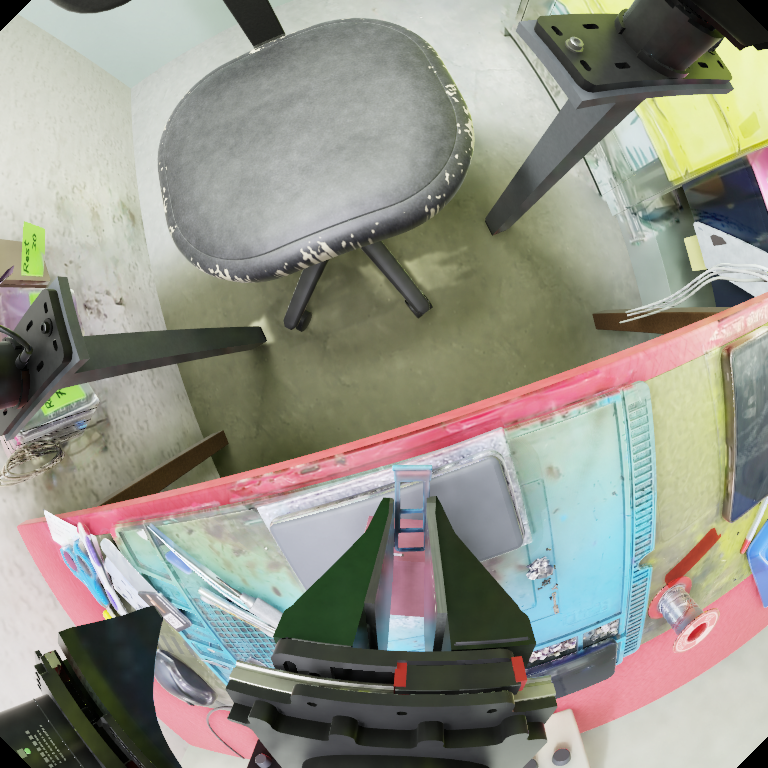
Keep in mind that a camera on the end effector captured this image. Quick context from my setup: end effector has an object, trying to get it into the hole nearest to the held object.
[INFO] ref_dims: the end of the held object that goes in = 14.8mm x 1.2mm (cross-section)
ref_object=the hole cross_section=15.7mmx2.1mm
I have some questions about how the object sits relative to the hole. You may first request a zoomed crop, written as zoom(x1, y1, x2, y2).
zoom(320, 430, 520, 630)
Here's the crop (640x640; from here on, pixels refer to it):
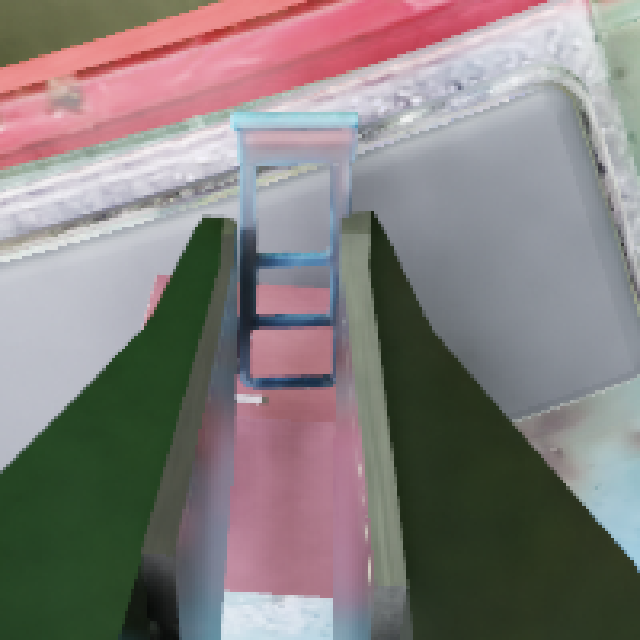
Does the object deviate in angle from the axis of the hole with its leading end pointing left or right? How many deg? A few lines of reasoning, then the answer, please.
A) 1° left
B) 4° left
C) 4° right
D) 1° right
Leading end at (289, 387)
30 mm back along its center line: (294, 199)
If it were straight, that would be at (308, 204)
The difference has a component of 14.5 px left
At about 7.6 px/mm, that's 14.5 / 7.6 = 1.9 mm
Its rear end leans asin(1.9 / 30) = 4° that way, so its leading end points right
Final answer: C
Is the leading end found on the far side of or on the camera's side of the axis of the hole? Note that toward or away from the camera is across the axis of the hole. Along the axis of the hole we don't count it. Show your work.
Leading end at (289, 387), hole at (212, 396)
Gap along the axis ≈ 14.7 mm
Pushed straight in, it lands at (281, 464)
Its miss has a component of 63.1 px towards the camera
Scale that way ≈ 3.88 px/mm
Offset = 63.1 / 3.88 = 16.3 mm
Final answer: camera's side
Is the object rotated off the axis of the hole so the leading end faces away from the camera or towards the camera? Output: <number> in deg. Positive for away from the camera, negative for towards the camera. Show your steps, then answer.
Leading end at (289, 387)
30 mm back along its center line: (294, 199)
If it were straight, that would be at (308, 204)
The difference has a component of 5.2 px away from the camera
At about 3.39 px/mm, that's 5.2 / 3.39 = 1.5 mm
Its rear end leans asin(1.5 / 30) = 3° that way, so its leading end points towards the camera
Final answer: -3
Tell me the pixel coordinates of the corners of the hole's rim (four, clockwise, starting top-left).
(164, 387), (261, 396), (261, 404), (163, 394)
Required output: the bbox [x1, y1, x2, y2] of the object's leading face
[239, 385, 339, 389]
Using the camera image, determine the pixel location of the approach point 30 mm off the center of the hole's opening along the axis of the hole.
(223, 236)
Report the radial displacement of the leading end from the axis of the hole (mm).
19.9 mm
